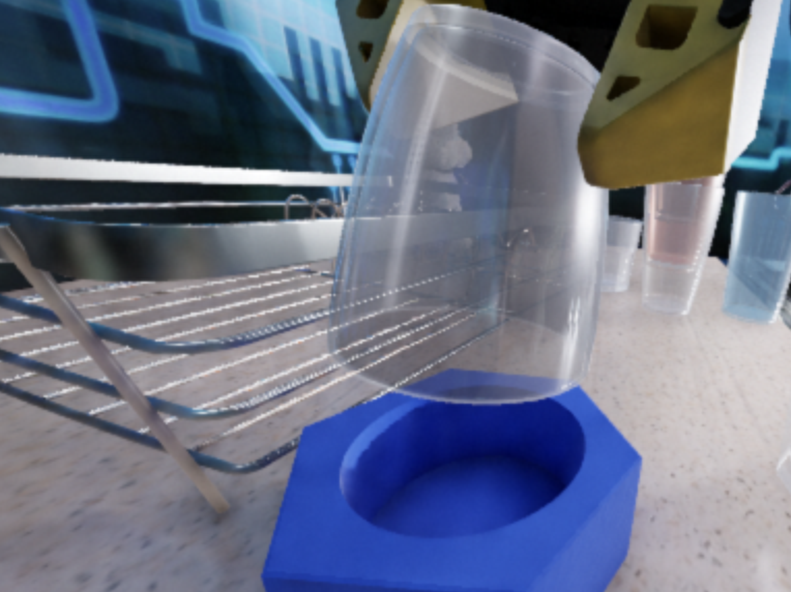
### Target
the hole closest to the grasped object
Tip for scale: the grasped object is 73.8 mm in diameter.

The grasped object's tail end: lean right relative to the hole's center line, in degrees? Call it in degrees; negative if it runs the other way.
+9
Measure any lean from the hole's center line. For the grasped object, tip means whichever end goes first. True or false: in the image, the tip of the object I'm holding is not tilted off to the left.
False
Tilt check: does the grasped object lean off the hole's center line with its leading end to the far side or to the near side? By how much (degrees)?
Near side, 2 degrees
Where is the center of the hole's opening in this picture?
(474, 441)
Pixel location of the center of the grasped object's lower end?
(473, 345)
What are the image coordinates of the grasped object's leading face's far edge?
(471, 310)
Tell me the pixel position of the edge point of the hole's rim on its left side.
(343, 457)
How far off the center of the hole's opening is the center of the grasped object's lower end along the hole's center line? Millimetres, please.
35.6 mm
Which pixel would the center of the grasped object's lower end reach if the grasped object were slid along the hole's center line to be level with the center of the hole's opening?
(476, 439)
